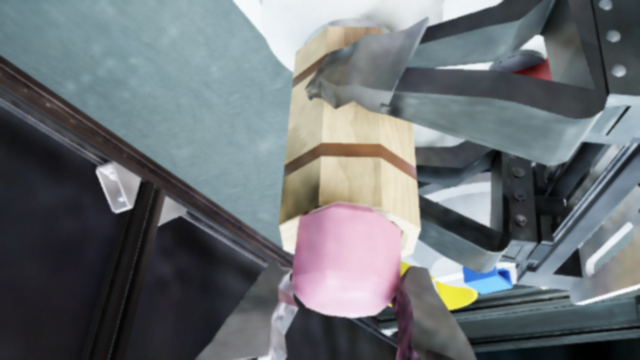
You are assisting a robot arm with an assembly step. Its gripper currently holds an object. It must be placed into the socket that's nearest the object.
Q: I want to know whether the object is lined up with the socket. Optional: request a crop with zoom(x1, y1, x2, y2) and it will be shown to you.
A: zoom(220, 50, 520, 350)
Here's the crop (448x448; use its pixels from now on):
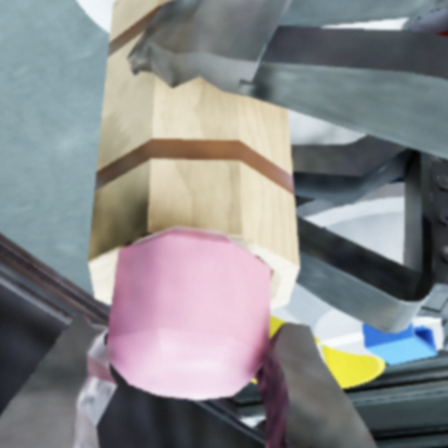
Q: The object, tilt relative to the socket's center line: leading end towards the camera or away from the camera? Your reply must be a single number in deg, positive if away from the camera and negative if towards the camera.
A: -2
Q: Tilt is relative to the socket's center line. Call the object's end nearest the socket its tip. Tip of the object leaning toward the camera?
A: Yes
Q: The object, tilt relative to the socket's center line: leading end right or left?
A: Right
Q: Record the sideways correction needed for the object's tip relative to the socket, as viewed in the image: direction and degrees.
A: Left, 3°
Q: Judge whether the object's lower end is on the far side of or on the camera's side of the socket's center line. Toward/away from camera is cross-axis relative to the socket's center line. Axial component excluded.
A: Camera's side
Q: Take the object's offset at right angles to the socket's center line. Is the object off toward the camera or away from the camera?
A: toward the camera
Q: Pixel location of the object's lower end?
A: (192, 250)
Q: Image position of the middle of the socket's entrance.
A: (191, 284)
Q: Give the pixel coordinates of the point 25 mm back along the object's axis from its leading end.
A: (183, 384)
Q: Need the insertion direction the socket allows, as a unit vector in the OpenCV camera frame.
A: [0.04, -0.84, 0.54]
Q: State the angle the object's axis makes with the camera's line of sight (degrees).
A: 64 deg
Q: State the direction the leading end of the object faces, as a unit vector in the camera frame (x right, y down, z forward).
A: [0.10, -0.86, 0.50]
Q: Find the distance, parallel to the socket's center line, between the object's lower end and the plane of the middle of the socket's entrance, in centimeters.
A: 0.20 cm
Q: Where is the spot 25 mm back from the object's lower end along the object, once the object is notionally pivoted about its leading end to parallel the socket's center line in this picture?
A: (192, 382)
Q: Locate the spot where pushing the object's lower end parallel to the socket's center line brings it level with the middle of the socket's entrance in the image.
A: (193, 241)
